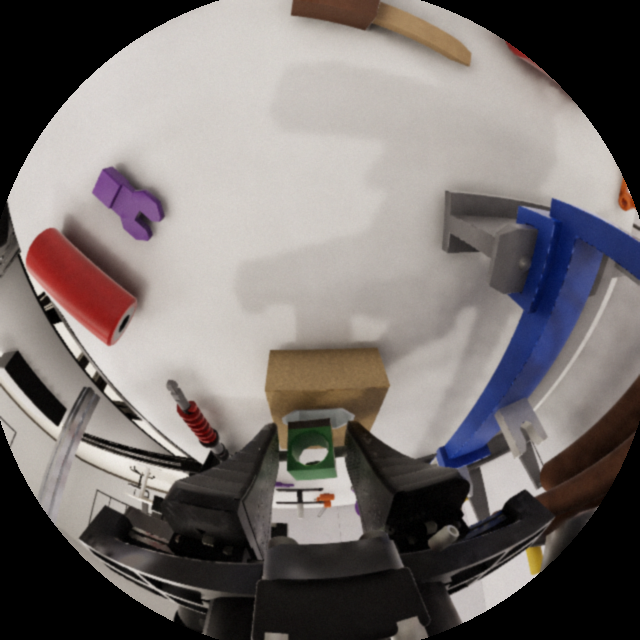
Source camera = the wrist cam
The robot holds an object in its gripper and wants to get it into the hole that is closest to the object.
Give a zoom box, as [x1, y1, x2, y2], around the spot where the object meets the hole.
[230, 380, 360, 510]
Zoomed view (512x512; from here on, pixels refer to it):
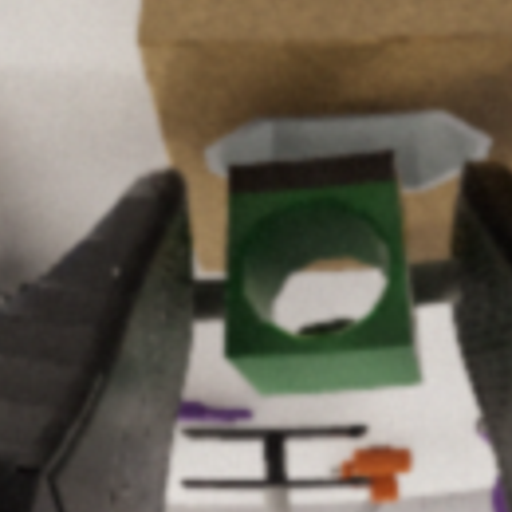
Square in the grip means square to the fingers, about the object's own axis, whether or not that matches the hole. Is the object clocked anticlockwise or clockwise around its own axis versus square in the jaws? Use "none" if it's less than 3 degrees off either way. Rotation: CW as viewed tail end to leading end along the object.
Anticlockwise
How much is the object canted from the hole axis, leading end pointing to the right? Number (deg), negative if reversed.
0
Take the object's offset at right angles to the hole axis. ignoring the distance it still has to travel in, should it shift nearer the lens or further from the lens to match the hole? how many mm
further from the lens, 2.5 mm
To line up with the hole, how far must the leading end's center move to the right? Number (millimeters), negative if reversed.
4.0
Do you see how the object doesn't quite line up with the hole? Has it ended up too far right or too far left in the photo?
It's ended up too far left.
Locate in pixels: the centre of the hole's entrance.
(348, 157)
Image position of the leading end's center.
(321, 189)
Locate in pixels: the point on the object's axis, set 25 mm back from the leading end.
(329, 357)
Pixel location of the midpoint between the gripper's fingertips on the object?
(322, 225)
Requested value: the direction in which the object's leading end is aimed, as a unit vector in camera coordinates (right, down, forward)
[-0.06, -0.59, 0.80]
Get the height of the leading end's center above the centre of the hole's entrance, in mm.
6.2 mm
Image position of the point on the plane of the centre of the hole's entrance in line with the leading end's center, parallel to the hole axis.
(320, 151)
